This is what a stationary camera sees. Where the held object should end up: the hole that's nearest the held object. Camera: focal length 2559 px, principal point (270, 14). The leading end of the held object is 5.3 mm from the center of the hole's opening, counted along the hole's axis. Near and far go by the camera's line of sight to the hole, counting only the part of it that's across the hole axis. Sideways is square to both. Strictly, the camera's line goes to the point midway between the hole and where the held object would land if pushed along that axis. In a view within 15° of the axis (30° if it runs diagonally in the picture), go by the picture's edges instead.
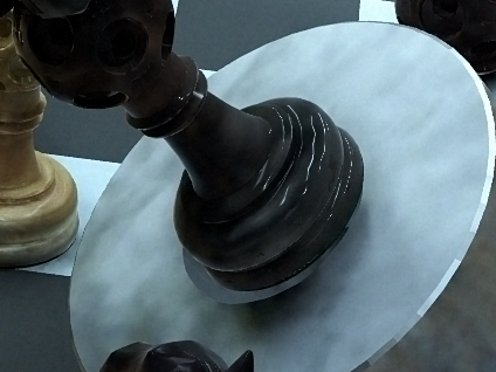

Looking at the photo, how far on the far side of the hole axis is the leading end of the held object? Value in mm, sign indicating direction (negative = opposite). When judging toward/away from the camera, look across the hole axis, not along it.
-7.6

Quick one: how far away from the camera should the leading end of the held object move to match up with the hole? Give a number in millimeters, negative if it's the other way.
7.6

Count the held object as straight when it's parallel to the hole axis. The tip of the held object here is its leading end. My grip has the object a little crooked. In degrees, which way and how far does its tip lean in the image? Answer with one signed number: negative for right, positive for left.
-3°

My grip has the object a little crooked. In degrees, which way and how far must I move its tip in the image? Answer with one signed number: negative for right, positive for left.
3°

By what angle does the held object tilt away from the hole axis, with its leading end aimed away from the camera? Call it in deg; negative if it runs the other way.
-5

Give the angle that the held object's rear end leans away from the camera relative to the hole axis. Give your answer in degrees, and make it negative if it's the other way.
5
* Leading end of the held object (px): (285, 211)
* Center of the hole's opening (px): (272, 214)
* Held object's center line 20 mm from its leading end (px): (203, 130)
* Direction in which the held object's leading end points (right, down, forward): [0.59, 0.61, 0.54]
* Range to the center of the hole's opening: 38.2 cm
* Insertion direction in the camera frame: [0.51, 0.61, 0.61]
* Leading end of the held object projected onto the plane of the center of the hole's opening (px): (304, 231)
